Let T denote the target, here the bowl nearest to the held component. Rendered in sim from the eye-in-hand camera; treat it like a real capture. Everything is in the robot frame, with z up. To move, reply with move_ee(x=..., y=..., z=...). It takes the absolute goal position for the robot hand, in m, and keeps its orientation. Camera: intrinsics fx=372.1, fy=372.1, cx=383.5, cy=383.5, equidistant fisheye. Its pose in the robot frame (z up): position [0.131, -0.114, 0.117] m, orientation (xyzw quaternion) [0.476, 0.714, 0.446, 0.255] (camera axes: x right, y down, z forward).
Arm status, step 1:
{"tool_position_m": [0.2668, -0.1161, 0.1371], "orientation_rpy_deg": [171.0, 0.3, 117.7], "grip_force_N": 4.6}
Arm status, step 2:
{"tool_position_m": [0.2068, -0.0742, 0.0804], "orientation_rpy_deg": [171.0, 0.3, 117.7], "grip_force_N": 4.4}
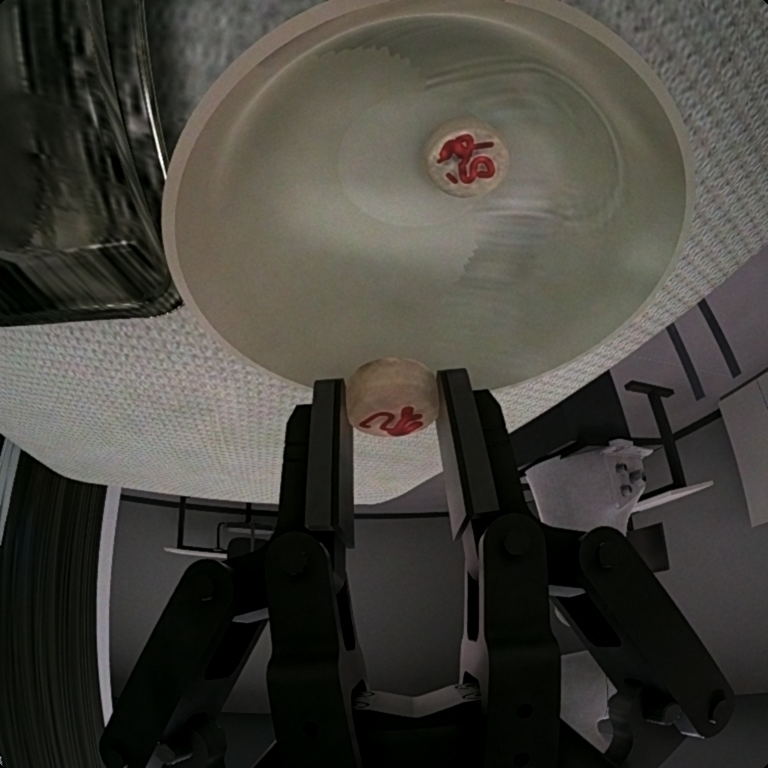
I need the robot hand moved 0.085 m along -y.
move_ee(x=0.2068, y=-0.1592, z=0.0804)

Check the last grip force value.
4.4 N

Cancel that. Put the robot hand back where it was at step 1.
move_ee(x=0.2668, y=-0.1161, z=0.1371)
